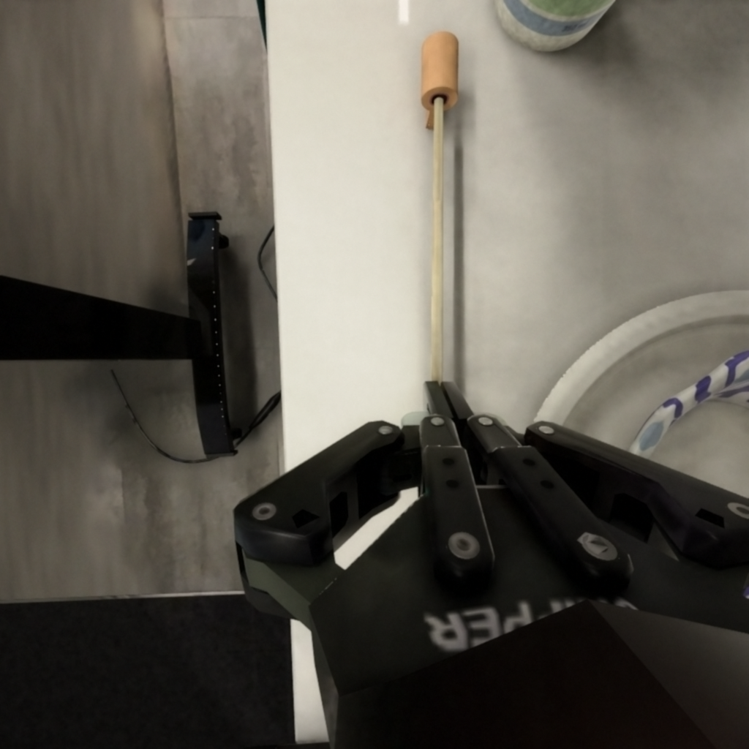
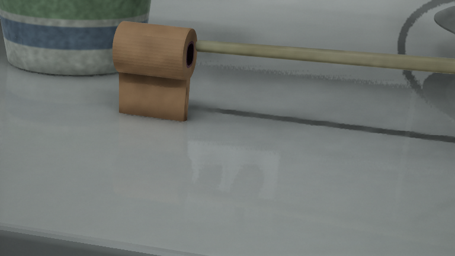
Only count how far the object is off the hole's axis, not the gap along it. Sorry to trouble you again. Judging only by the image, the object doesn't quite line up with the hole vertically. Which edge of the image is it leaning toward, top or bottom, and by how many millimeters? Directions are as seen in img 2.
Top, 3.1 mm

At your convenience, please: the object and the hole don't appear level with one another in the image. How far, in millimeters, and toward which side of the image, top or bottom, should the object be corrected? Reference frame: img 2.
Toward the bottom, 3.1 mm

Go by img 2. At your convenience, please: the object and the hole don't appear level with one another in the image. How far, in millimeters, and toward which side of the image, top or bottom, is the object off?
Toward the top, 3.1 mm

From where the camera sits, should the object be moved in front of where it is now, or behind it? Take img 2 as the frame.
behind

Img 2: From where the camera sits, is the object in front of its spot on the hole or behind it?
in front

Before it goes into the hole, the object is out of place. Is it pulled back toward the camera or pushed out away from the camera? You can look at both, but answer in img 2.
Pulled back

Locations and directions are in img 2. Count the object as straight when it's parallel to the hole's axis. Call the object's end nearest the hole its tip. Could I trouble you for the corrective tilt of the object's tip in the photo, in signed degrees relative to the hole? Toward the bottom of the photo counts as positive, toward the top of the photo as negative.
-2°

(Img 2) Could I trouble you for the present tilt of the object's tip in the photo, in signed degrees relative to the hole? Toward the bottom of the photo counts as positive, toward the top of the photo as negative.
+2°
